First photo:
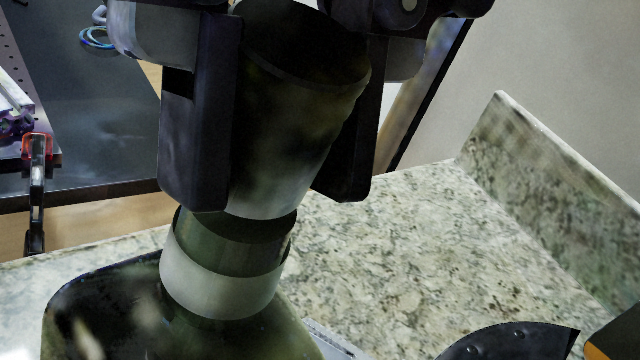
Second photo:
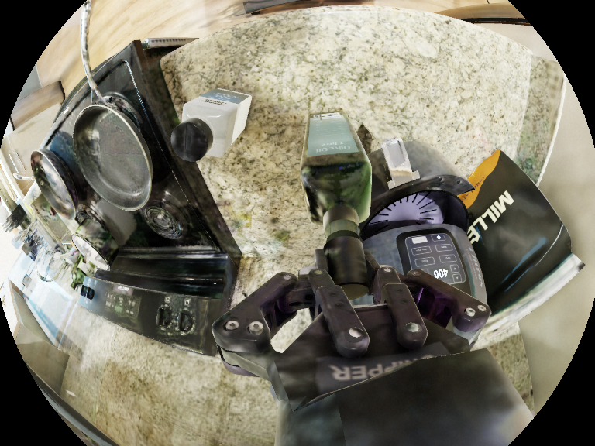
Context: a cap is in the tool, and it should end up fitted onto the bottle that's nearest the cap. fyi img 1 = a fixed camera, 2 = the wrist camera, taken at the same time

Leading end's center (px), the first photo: (244, 169)
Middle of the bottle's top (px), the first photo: (243, 201)
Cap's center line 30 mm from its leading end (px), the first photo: (289, 67)
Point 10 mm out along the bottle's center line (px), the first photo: (253, 171)
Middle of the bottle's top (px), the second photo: (343, 241)
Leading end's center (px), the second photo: (342, 248)
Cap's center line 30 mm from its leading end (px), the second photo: (346, 283)
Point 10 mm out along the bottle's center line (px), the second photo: (343, 251)
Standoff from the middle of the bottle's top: 9 mm
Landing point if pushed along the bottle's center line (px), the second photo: (342, 239)
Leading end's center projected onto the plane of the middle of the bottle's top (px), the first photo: (236, 195)

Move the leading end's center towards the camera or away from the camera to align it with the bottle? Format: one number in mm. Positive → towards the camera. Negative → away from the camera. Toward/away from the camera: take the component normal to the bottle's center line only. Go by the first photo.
+1

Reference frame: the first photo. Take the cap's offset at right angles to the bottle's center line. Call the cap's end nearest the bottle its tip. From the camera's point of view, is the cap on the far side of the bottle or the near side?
The far side

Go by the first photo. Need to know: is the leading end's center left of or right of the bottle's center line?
Left

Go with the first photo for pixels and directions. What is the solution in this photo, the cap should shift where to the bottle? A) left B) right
B

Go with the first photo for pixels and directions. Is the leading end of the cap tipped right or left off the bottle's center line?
Left

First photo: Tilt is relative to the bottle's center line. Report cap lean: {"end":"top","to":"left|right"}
{"end":"top","to":"right"}

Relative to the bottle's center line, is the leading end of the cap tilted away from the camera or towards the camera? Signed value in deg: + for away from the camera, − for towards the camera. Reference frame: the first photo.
+2

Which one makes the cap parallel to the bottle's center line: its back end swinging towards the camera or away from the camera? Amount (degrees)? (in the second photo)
Towards, 5 degrees

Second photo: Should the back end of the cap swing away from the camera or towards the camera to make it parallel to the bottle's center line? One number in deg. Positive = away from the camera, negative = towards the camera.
-5
